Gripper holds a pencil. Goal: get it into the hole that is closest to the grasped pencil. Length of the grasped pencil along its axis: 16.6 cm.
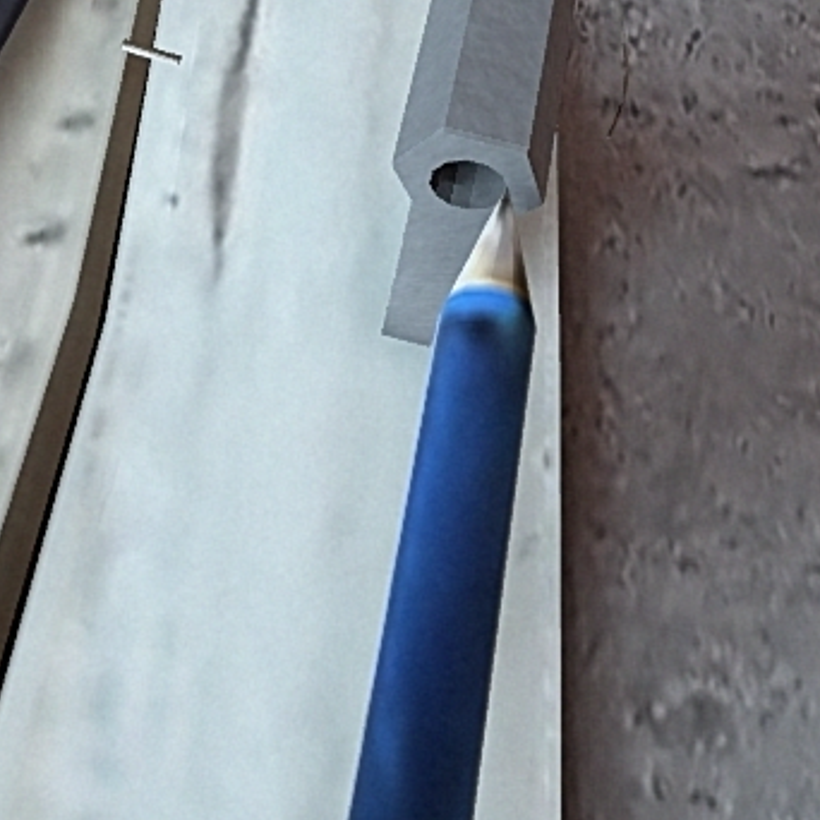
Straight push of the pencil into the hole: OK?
Not yet. Move the pencil 0.004 m to the left and 0.003 m away from the viewer. Then guide it straight in.
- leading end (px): (508, 186)
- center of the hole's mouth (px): (467, 186)
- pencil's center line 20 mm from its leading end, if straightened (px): (474, 375)
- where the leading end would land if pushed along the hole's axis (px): (510, 173)
